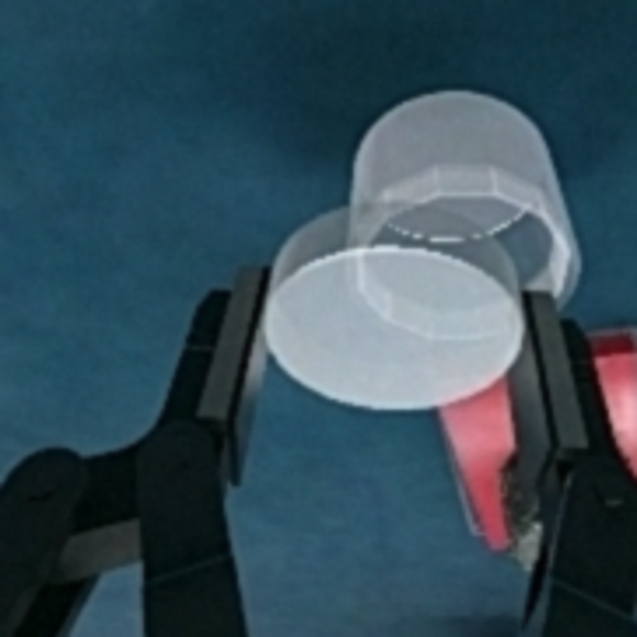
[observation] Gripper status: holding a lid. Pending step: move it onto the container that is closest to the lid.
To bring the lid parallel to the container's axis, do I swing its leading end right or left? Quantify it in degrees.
Left, 1 deg
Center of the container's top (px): (461, 271)
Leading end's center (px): (394, 291)
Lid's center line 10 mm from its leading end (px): (393, 329)
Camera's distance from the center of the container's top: 15.5 cm
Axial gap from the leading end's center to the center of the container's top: 3.1 mm
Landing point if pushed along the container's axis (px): (394, 281)
